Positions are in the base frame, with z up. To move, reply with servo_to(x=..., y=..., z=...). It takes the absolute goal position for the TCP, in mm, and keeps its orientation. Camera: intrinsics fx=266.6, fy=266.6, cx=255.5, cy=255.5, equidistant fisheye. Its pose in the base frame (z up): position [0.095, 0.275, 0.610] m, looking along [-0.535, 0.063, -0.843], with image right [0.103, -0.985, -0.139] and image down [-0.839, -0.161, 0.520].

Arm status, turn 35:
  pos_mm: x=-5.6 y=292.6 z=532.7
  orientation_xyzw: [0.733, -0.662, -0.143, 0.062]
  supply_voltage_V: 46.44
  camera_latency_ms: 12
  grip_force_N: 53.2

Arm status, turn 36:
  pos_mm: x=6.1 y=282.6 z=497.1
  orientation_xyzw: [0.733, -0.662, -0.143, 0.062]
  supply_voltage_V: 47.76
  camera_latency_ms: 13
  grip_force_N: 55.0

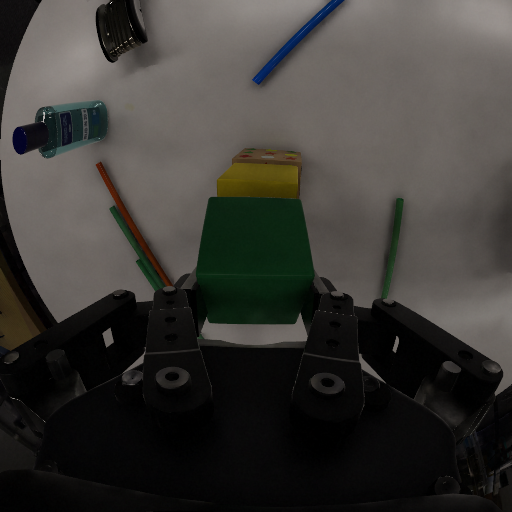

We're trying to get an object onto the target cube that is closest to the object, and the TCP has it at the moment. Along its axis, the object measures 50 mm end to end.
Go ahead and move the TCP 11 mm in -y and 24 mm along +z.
servo_to(x=6.1, y=271.6, z=521.1)
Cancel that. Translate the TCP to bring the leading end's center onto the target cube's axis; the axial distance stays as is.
servo_to(x=6.1, y=283.4, z=497.1)
